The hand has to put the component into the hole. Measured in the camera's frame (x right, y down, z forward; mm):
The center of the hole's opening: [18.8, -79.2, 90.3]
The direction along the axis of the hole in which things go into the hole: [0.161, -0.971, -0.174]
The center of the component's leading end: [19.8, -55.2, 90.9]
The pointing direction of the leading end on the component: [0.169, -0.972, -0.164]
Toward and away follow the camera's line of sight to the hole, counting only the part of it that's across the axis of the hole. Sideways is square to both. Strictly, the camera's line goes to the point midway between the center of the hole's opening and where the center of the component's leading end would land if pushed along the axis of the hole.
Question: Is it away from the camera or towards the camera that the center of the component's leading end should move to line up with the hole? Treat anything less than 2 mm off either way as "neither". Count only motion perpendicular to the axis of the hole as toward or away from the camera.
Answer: away
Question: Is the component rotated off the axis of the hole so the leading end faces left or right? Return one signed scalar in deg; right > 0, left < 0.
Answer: 0
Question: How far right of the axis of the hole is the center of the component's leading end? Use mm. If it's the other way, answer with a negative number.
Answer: +5
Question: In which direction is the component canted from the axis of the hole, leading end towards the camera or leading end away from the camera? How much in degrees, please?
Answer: away, 1°
